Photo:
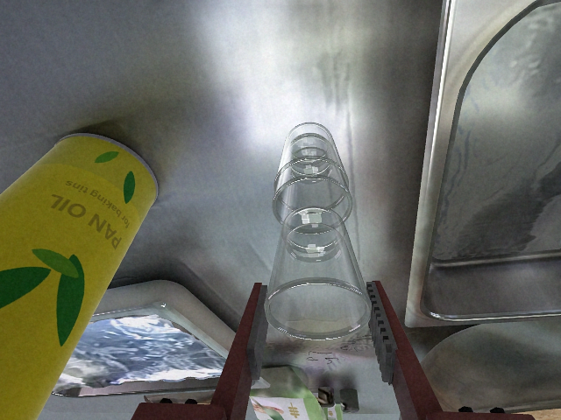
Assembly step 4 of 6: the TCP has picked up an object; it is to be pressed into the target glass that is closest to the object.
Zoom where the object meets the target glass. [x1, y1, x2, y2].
[180, 140, 400, 360]
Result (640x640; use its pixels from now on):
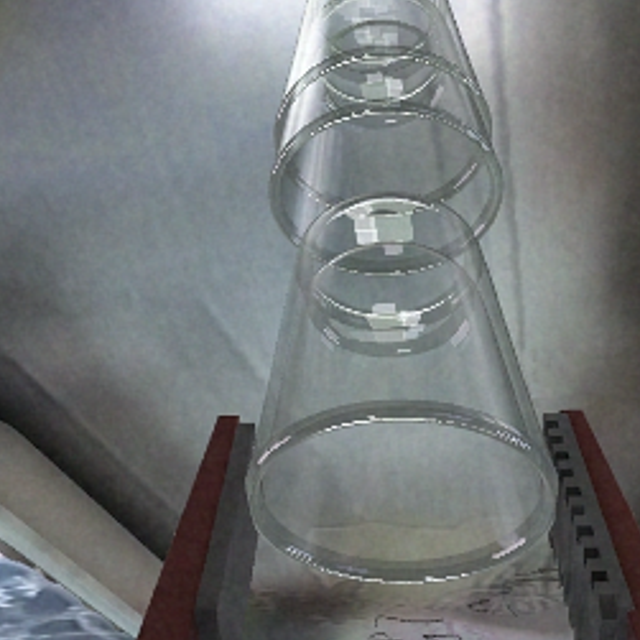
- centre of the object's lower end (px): [387, 258]
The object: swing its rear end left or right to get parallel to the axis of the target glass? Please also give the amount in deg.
0°
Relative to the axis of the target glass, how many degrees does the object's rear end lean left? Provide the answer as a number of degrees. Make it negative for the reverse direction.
0
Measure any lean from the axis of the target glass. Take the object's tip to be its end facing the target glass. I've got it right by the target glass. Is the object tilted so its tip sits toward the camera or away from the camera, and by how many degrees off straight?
Tip away from the camera, 5°
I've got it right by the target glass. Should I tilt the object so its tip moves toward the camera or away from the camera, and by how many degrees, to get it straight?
Tip toward the camera, 5°
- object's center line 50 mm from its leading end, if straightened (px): [397, 468]
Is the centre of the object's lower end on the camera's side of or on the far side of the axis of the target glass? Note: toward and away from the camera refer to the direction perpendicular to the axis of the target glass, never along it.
far side
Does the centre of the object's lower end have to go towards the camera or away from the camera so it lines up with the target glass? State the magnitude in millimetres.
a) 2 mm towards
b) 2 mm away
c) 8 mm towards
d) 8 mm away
c
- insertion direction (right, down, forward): [0.05, -0.69, 0.72]
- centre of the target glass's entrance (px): [384, 201]
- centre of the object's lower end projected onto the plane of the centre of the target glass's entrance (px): [385, 226]
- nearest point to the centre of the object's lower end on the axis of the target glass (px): [386, 234]
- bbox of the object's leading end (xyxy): [297, 188, 479, 320]
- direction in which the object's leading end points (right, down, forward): [0.05, -0.64, 0.77]
